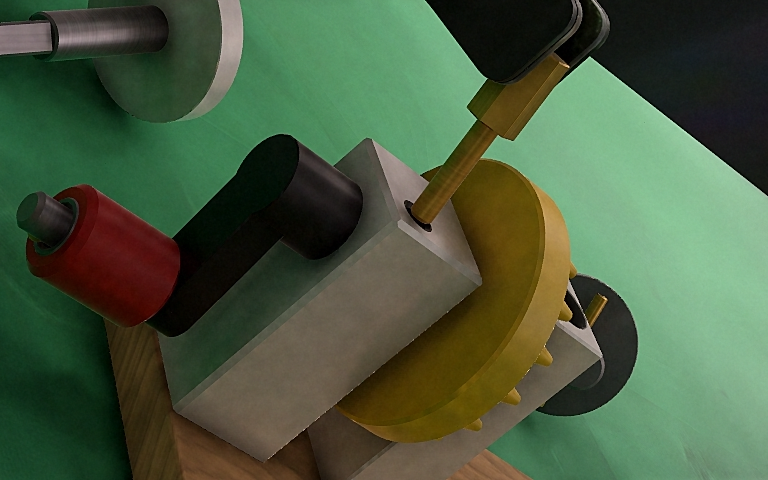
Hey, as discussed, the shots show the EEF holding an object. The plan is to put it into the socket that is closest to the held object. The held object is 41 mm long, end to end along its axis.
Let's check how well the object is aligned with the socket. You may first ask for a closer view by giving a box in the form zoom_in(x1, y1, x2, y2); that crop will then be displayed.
zoom_in(380, 70, 580, 270)
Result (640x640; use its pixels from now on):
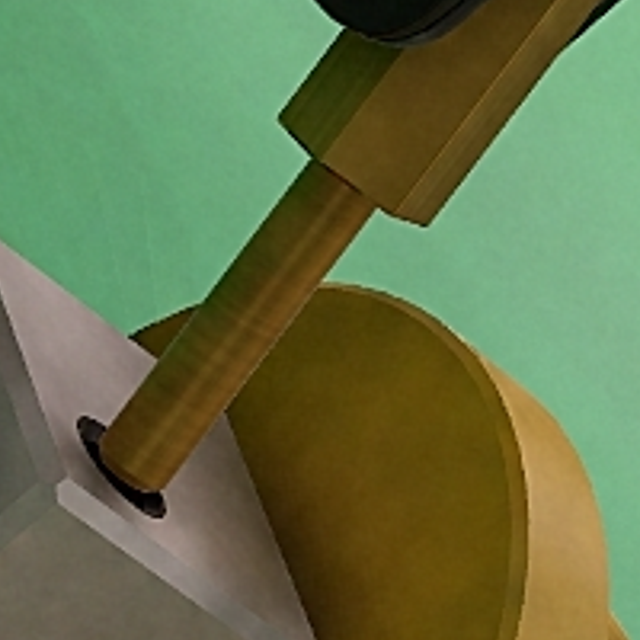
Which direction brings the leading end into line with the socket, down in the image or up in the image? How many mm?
0 mm
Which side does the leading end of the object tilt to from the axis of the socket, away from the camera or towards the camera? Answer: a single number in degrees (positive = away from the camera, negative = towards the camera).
-5
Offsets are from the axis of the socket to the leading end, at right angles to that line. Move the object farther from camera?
Yes
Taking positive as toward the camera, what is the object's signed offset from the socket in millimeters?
+4 mm
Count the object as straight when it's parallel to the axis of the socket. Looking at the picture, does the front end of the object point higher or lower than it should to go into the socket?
lower
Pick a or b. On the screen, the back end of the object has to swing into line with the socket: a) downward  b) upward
a
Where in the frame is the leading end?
(123, 475)
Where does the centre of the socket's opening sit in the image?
(121, 467)
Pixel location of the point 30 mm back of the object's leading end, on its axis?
(420, 81)
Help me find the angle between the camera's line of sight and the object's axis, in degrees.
79°
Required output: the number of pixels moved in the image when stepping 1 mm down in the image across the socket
16.3
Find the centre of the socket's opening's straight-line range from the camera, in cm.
39.5 cm
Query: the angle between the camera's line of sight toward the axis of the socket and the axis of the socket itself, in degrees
73°
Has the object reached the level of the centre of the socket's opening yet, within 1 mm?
Yes
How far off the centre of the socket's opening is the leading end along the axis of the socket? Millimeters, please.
1 mm
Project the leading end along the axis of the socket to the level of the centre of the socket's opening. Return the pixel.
(112, 484)
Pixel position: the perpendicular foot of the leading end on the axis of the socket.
(132, 458)
